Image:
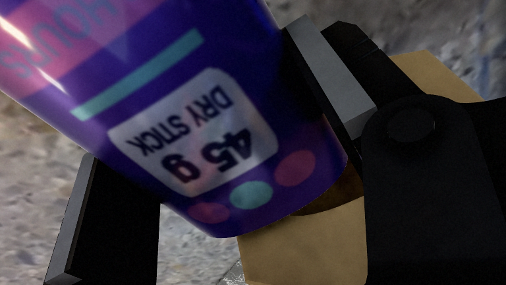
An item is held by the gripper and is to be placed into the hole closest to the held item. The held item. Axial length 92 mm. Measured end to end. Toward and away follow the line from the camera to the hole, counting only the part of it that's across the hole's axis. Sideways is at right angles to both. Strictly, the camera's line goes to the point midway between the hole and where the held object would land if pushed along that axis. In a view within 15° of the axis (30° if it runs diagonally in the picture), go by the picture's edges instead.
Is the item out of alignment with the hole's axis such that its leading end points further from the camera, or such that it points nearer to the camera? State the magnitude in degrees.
3.2° nearer
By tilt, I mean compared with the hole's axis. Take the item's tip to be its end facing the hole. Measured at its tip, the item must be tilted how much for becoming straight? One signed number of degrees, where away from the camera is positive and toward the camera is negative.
+3.2°
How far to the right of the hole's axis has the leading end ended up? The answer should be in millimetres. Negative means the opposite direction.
-23
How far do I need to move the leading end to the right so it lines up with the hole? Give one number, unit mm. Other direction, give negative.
23
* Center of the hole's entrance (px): [342, 156]
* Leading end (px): [267, 183]
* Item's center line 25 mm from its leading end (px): [223, 135]
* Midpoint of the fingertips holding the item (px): [211, 121]
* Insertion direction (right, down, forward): [0.48, 0.54, 0.69]
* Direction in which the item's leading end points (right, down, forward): [0.49, 0.58, 0.65]
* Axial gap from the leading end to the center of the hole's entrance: 4 mm
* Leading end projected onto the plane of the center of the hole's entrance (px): [272, 188]
